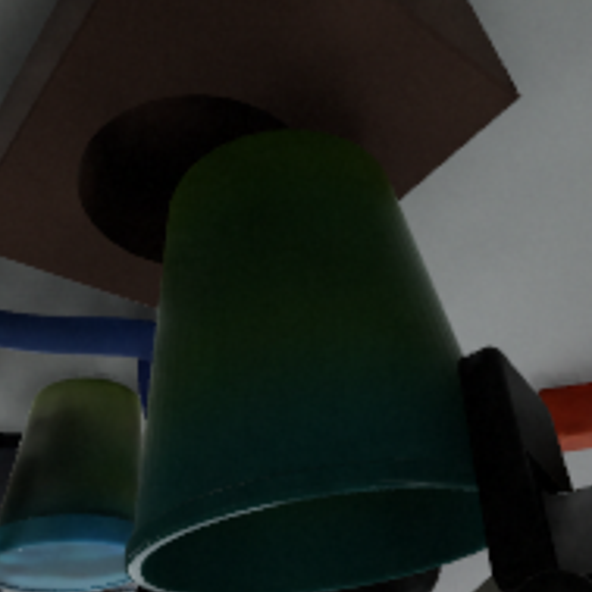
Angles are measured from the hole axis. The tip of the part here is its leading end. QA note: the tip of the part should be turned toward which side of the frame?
Right
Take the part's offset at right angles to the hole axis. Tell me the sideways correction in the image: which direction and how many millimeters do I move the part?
Left, 19.3 mm
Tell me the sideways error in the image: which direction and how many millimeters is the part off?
Right, 19.3 mm
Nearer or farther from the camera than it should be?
nearer
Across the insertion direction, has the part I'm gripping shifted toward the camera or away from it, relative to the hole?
It has shifted toward the camera.
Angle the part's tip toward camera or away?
away
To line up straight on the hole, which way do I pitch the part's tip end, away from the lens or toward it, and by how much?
Away from the lens, 4°
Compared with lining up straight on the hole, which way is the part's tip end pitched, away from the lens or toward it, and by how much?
Toward the lens, 4°
